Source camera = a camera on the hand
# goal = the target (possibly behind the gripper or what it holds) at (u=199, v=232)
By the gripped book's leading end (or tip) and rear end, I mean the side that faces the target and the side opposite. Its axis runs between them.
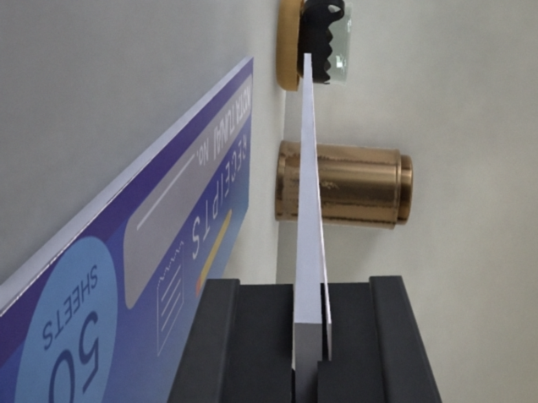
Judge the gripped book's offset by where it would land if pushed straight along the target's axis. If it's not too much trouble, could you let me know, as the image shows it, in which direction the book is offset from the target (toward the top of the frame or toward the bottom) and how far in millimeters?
Toward the top of the frame, 5.6 mm
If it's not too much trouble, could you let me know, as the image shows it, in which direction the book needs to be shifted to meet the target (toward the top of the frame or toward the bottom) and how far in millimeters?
Toward the bottom of the frame, 5.6 mm
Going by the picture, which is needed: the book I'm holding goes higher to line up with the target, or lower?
lower
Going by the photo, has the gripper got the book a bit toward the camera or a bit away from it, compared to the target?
A bit toward the camera, 5.8 mm.
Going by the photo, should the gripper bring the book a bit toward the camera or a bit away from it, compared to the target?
A bit away from the camera, 5.8 mm.
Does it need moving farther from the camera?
Yes.
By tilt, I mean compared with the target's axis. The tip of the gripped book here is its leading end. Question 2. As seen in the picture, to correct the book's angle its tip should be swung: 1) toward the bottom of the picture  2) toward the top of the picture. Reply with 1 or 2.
2
